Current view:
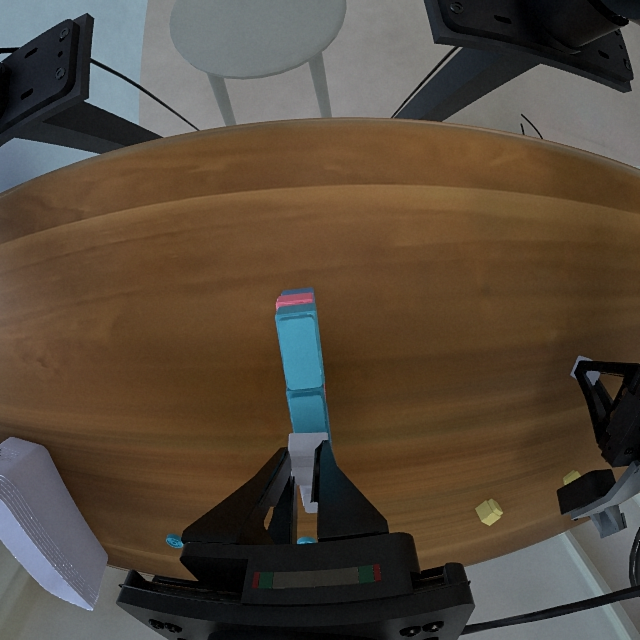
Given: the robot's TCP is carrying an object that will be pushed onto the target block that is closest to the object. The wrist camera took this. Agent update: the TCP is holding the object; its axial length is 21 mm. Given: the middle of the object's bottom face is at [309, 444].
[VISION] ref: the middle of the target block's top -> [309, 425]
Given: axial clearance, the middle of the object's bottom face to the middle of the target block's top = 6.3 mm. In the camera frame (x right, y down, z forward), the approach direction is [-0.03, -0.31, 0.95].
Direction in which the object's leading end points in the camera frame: [-0.02, -0.50, 0.86]
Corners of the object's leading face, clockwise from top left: [288, 433], [327, 431], [328, 454], [292, 455]
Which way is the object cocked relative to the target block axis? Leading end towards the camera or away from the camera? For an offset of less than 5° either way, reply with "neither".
Towards
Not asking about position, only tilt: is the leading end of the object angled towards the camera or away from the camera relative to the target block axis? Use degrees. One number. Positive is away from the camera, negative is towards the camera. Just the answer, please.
-12
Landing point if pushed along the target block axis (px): [309, 437]
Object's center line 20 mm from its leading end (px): [309, 475]
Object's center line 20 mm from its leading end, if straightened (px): [309, 469]
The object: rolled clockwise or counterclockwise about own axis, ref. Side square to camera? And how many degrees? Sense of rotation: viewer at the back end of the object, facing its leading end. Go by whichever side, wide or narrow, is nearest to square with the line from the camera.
Counterclockwise, 3°
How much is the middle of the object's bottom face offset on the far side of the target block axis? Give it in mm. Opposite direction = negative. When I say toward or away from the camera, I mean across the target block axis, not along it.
7.9
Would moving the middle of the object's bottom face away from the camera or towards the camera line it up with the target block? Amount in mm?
Towards, 7.9 mm
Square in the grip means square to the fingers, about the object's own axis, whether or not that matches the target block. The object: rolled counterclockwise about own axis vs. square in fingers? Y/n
No
